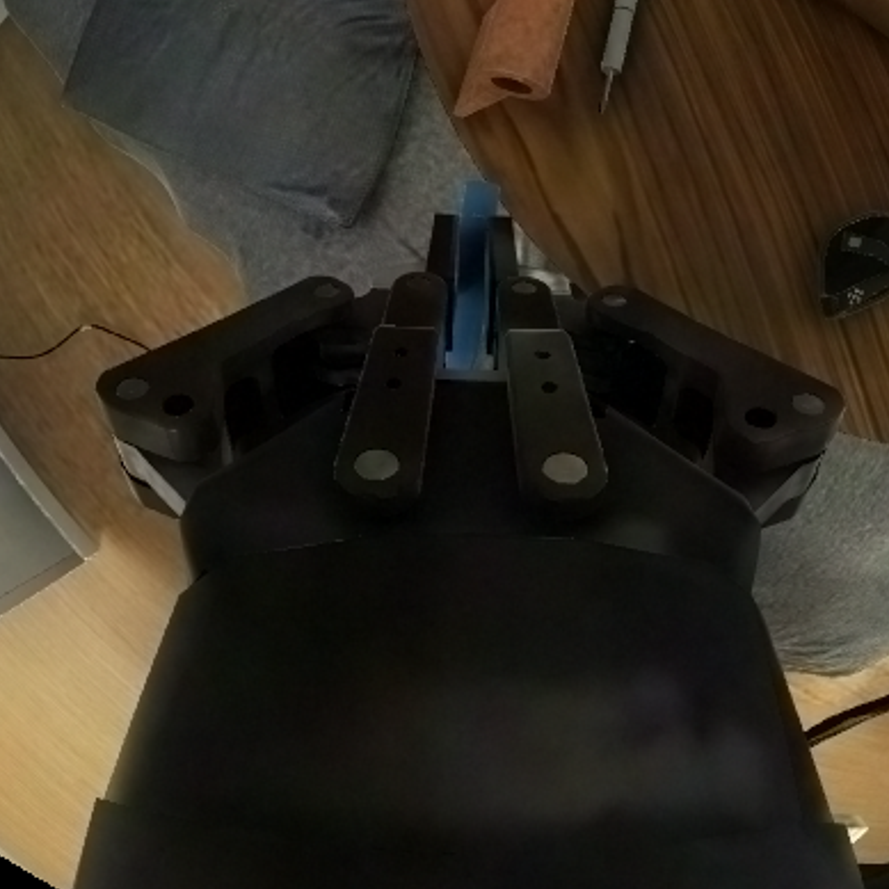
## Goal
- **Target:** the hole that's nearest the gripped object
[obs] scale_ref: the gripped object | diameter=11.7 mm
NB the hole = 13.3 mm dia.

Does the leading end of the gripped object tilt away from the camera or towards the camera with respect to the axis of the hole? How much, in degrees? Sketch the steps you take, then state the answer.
If it were straight, the gripped object would be seen about 83° from end-on
It's seen about 78° from end-on
Its tail end leans 83 - 78 = 5° towards the camera, so its leading end points away from the camera
Final answer: 5° away

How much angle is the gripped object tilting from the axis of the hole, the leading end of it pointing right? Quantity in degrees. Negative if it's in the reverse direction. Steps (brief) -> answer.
Leading end at x=482, y=184
50 mm back along its center line: x=461, y=353
If it were straight, that would be at x=435, y=346
The difference has a component of 27.2 px right
At about 3.52 px/mm, that's 27.2 / 3.52 = 7.7 mm
Its tail end leans asin(7.7 / 50) = 9° that way, so its leading end points left
Final answer: -9

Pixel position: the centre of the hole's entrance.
x=511, y=85

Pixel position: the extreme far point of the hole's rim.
x=510, y=91

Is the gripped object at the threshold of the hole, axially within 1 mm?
no

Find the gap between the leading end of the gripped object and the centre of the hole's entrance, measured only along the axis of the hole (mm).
31.9

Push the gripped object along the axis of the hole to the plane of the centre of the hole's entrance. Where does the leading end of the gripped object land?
x=511, y=85

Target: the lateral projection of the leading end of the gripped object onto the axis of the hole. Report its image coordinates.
x=482, y=184
